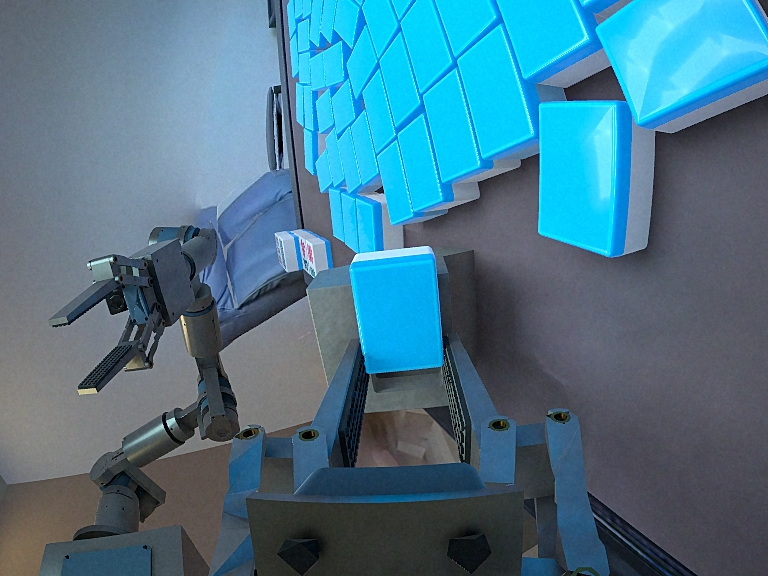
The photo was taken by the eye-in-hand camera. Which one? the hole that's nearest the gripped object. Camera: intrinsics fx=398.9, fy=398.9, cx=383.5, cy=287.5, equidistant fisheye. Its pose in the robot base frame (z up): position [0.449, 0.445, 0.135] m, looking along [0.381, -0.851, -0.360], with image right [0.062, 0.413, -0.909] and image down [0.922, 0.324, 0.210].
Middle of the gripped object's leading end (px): (398, 301)
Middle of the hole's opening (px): (402, 347)
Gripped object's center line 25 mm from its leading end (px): (398, 320)
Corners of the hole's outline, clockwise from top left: (358, 304), (434, 296), (443, 386), (374, 393)
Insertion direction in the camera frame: [0.06, -0.32, 0.95]
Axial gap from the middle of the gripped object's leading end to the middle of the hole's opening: 2.4 mm
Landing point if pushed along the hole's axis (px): (398, 299)
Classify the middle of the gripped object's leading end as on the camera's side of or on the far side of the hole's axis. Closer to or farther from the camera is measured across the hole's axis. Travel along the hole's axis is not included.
Camera's side
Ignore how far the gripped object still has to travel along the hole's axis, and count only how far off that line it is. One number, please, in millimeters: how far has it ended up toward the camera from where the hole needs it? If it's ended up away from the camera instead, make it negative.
+26.5 mm
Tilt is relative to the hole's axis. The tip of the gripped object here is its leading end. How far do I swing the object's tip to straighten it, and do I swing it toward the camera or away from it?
2°, toward the camera
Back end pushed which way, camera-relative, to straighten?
Away from the camera.
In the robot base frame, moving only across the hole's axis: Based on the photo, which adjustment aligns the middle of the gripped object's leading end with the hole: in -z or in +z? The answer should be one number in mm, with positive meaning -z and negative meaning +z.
0.1
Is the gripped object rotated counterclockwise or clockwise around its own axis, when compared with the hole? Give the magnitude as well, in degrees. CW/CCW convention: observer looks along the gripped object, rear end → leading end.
Clockwise, 1°
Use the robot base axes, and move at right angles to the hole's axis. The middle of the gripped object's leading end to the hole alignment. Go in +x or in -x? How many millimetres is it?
+x, 26.6 mm
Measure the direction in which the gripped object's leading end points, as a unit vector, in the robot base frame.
[0.10, -0.89, -0.44]
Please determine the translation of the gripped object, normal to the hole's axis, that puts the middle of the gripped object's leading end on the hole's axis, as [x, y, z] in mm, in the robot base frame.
[26.6, 2.1, -0.1]
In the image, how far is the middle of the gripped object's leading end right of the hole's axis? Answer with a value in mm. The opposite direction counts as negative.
-3.2
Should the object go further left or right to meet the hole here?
right
